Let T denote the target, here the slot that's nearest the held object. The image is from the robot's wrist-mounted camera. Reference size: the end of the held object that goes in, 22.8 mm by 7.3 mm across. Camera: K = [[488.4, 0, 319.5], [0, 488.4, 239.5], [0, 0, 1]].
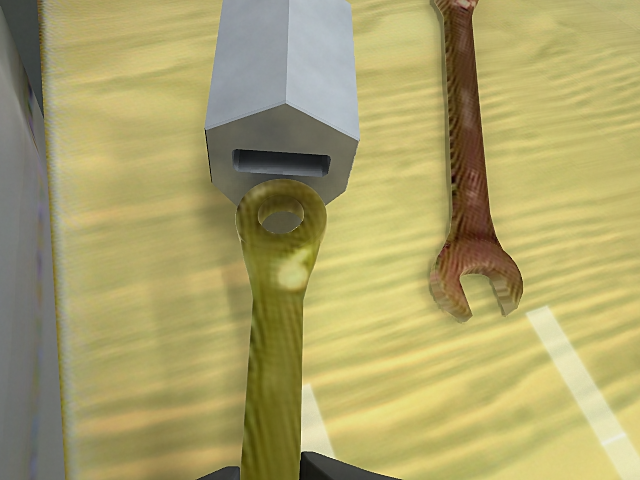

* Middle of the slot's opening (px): (281, 163)
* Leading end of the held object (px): (283, 185)
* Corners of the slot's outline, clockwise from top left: (231, 148), (331, 155), (327, 177), (232, 171)
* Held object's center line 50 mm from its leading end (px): (275, 373)
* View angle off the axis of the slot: 51°
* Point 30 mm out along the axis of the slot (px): (277, 270)
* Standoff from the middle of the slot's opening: 0.5 mm
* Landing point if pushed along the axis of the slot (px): (283, 183)

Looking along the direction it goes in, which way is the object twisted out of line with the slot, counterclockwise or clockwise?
It's twisted 6° counterclockwise out of line.

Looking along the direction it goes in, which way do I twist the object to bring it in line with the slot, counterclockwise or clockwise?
Twist it 6° clockwise.

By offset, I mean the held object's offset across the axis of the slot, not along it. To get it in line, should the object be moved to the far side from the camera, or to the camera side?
To the camera side, 8.5 mm.

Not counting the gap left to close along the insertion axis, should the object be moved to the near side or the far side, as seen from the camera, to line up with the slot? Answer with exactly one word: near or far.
near

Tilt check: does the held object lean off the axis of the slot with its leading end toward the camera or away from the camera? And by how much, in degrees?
Away, 1°
